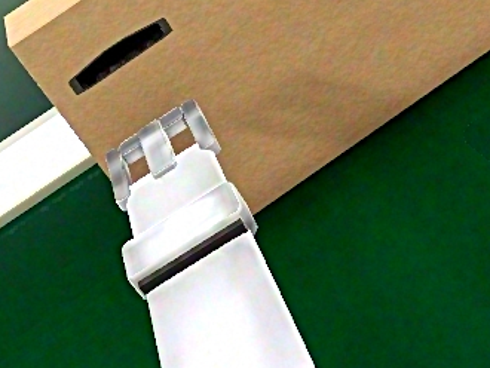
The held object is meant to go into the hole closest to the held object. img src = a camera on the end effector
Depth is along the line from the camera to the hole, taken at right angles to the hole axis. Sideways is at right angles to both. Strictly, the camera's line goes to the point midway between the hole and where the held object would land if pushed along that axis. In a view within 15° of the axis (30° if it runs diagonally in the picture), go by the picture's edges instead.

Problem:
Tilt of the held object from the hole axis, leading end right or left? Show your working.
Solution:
Leading end at (151, 126)
50 mm back along its center line: (202, 307)
If it were straight, that would be at (233, 289)
The difference has a component of 35.8 px left
At about 7.43 px/mm, that's 35.8 / 7.43 = 4.8 mm
Its back end leans asin(4.8 / 50) = 6° that way, so its leading end points right
So: Right
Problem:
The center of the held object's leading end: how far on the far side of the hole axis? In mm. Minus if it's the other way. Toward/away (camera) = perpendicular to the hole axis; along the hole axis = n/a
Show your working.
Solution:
Leading end at (151, 126), hole at (119, 54)
Gap along the axis ≈ 27.6 mm
Pushed straight in, it lands at (124, 73)
Its miss has a component of 18.9 px away from the camera
Scale that way ≈ 4.04 px/mm
Offset = 18.9 / 4.04 = 4.7 mm
So: 4.7
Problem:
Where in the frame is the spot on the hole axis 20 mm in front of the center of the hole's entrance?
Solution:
(137, 89)
